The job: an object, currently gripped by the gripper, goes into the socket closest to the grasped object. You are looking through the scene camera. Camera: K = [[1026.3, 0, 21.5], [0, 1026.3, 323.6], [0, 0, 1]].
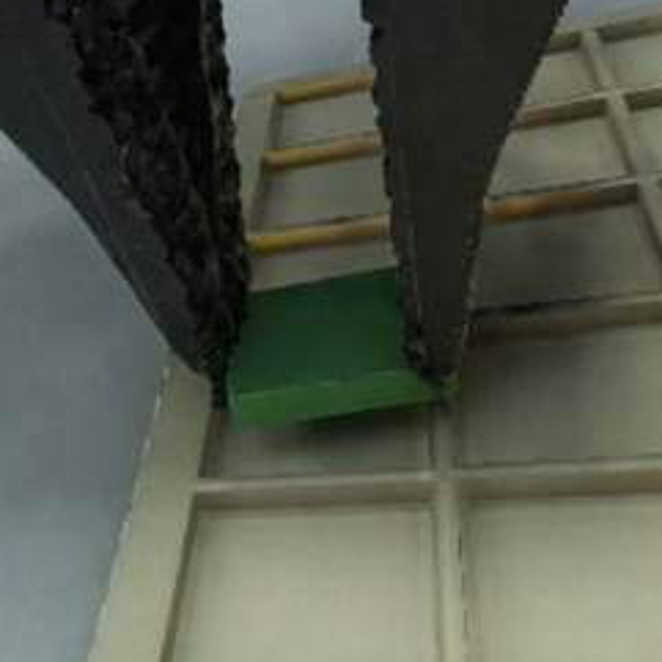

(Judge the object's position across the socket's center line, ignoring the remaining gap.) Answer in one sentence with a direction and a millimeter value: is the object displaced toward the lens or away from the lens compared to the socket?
It is displaced 3.3 mm away from the lens.
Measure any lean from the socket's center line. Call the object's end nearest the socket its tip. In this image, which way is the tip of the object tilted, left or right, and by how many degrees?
Left, 3 degrees
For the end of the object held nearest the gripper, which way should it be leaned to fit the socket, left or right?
left
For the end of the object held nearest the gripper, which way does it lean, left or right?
right
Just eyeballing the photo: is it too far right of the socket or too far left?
It's too far right.
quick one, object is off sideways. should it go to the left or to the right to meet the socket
to the left
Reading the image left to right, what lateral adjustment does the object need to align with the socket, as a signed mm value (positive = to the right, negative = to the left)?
-2.6 mm
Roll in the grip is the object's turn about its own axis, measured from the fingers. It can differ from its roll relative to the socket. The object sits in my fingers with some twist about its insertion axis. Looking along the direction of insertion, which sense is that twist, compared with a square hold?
Counterclockwise
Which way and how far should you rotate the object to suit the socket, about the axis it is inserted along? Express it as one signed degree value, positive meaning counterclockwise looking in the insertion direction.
-12°
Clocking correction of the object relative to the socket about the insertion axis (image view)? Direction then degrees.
CW 12 deg
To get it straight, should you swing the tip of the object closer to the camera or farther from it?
farther
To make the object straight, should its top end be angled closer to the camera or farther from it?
It should be angled closer to the camera.
